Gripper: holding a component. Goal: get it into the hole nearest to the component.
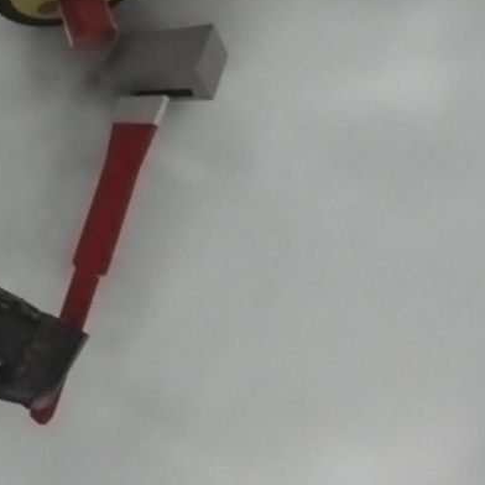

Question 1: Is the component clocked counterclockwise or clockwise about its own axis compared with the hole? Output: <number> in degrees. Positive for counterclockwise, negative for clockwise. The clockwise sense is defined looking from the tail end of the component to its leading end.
+10
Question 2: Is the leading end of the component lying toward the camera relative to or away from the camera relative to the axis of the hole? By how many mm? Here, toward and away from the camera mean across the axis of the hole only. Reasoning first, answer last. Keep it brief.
Leading end at x=143, y=97, hole at x=161, y=93
Gap along the axis ≈ 7.4 mm
Pushed straight in, it lands at x=149, y=84
Its miss has a component of 3.7 px toward the camera
Scale that way ≈ 1.36 px/mm
Offset = 3.7 / 1.36 = 2.7 mm
Answer: Toward, 2.7 mm
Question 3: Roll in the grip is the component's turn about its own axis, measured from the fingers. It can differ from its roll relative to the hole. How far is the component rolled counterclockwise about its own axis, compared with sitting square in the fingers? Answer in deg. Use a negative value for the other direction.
+8
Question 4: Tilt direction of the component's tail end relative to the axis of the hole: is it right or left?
Right
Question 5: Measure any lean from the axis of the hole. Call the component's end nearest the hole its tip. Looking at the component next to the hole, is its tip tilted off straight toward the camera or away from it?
Its tip is tilted off toward the camera.
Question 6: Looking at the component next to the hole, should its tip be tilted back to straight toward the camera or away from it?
Its tip should be tilted back away from the camera.
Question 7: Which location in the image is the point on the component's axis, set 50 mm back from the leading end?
x=106, y=214
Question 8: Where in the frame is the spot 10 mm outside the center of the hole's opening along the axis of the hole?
x=153, y=111
